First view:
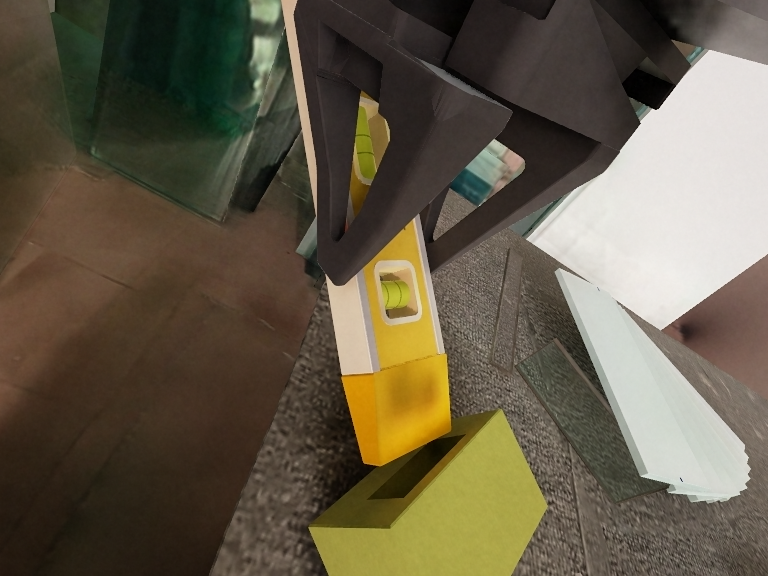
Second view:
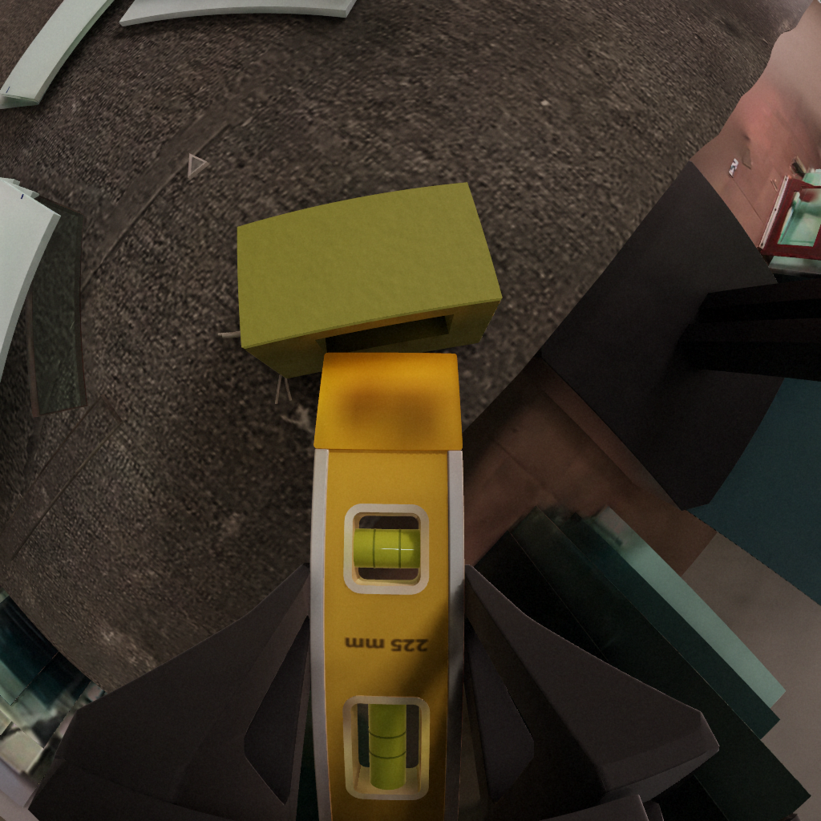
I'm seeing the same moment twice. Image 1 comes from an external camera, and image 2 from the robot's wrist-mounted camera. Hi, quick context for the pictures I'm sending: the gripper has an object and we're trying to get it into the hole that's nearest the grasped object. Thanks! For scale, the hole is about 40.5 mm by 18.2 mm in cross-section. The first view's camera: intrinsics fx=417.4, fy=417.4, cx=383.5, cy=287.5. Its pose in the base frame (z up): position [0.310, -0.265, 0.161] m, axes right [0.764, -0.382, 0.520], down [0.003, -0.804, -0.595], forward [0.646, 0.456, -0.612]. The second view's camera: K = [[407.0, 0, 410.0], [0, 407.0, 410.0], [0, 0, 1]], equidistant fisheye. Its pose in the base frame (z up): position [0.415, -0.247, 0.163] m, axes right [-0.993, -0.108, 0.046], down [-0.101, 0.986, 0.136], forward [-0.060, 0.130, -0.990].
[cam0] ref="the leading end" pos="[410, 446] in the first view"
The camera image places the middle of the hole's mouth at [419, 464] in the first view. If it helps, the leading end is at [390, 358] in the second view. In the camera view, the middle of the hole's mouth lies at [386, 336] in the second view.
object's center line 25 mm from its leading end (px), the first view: [398, 377]
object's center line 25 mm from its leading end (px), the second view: [388, 438]
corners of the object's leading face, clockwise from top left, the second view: [324, 352], [456, 353], [453, 364], [329, 363]
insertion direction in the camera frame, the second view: [-0.18, -0.97, 0.13]
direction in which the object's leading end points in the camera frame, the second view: [0.00, -0.95, 0.31]
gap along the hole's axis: 7 mm
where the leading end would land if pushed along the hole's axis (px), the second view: [386, 335]
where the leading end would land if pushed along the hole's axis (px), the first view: [419, 465]
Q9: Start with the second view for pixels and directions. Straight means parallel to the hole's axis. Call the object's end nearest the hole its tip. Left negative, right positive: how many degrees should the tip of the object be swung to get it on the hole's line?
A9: -11°
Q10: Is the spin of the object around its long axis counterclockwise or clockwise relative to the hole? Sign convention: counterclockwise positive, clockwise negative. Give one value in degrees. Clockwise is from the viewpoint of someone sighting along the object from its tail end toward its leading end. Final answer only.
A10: -3
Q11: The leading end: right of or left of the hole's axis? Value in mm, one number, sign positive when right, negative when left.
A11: 0
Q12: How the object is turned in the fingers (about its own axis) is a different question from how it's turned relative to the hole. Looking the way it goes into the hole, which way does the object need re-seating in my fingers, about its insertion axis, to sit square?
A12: Clockwise
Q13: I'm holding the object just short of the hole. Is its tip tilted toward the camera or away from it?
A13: Away from the camera.
